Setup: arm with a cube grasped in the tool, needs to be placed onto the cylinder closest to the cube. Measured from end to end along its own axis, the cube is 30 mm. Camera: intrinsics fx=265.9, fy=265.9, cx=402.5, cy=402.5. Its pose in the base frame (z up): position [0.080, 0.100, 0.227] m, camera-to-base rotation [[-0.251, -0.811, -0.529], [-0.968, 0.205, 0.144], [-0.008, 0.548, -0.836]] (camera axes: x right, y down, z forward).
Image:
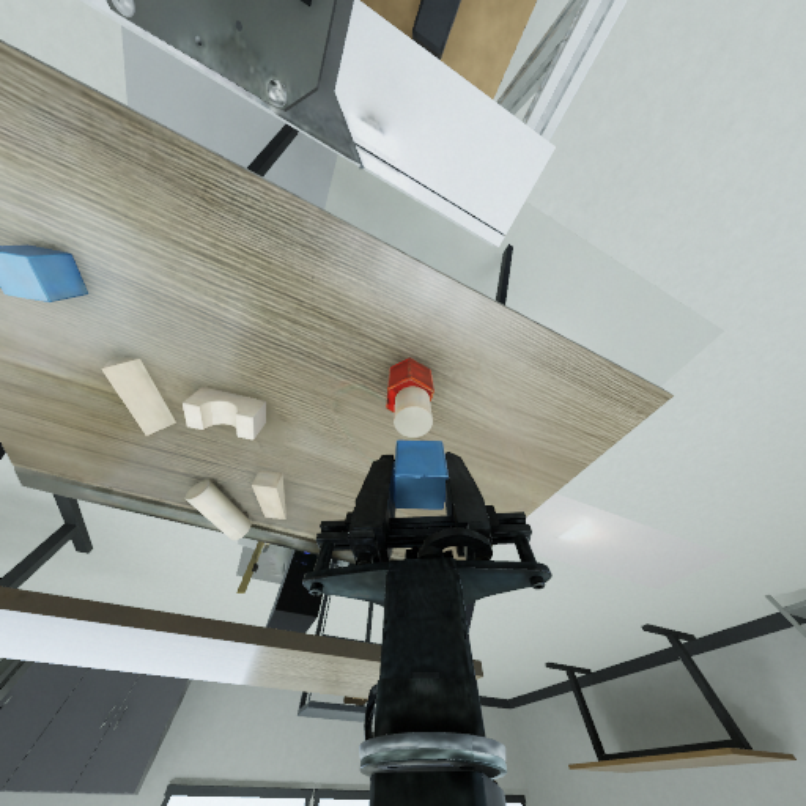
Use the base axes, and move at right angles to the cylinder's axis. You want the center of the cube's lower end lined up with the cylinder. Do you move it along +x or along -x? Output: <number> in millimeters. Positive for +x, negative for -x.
5
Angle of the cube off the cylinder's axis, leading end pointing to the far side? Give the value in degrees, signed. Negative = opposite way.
0.8
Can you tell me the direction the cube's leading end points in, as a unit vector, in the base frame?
[-0.02, -0.01, -1.00]
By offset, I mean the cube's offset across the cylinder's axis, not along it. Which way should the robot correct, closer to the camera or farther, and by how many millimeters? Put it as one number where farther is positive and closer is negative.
-4 mm
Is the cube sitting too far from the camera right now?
Yes
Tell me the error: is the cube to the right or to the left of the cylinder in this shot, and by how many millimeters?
To the right, 2 millimeters
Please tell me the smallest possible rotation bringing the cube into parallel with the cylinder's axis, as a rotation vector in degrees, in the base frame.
[0, -1, 0]
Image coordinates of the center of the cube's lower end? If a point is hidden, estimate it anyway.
(418, 456)
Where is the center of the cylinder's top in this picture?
(413, 422)
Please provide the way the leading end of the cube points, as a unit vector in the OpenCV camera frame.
[0.02, -0.54, 0.84]
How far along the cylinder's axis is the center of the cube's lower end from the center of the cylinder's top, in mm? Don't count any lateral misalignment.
30 mm
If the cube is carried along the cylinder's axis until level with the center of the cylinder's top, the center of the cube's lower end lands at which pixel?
(416, 427)
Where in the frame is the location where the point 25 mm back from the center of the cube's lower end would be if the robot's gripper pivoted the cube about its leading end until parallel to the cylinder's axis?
(420, 487)
